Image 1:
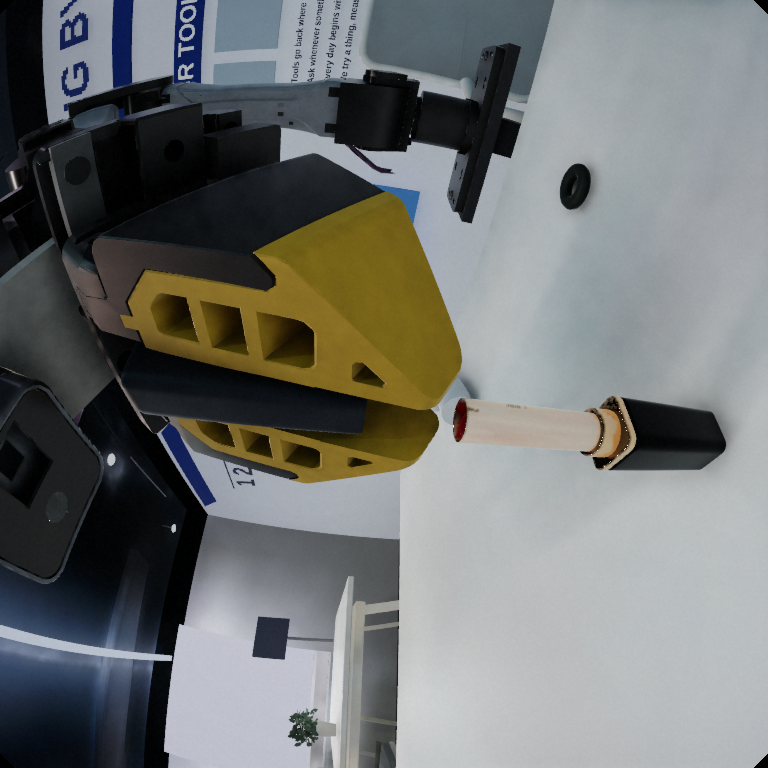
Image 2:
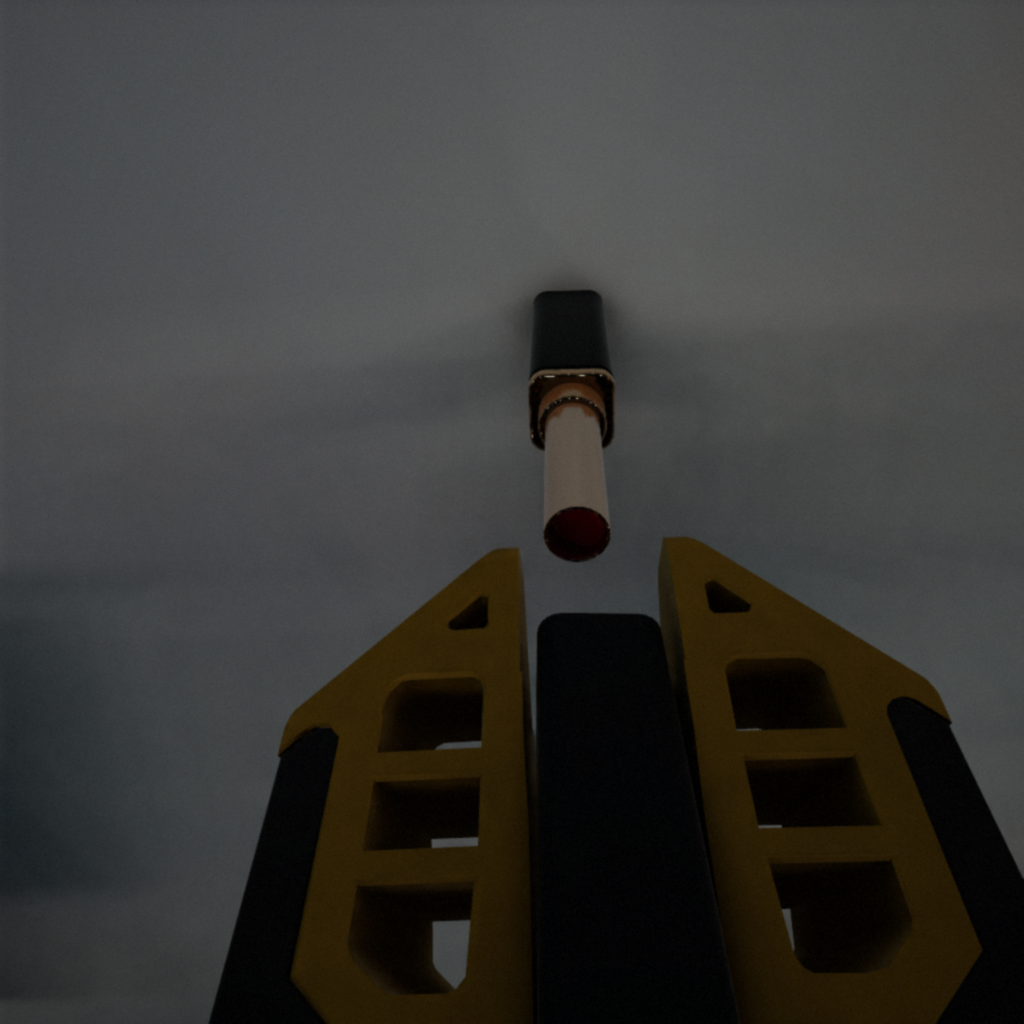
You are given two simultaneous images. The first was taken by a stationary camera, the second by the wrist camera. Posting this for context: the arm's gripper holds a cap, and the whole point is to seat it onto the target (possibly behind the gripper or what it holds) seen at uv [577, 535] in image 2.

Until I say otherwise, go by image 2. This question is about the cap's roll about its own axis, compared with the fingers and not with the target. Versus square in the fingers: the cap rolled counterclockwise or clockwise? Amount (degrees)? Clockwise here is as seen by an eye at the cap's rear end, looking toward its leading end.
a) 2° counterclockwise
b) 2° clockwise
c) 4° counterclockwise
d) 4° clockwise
d

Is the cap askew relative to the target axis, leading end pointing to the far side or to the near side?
Far side

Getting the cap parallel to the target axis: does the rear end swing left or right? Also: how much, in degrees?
Left, 1°

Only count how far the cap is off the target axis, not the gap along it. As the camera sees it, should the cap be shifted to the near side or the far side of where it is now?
the near side

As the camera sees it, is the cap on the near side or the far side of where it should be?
the far side
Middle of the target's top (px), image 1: (459, 419)
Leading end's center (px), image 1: (365, 391)
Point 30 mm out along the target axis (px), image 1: (310, 403)
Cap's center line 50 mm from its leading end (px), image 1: (148, 374)
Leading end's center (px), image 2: (597, 663)
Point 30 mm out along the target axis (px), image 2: (583, 685)
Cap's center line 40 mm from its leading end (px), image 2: (626, 966)
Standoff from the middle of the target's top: 19.4 mm
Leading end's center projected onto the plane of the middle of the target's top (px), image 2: (591, 570)
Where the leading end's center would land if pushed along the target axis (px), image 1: (454, 402)
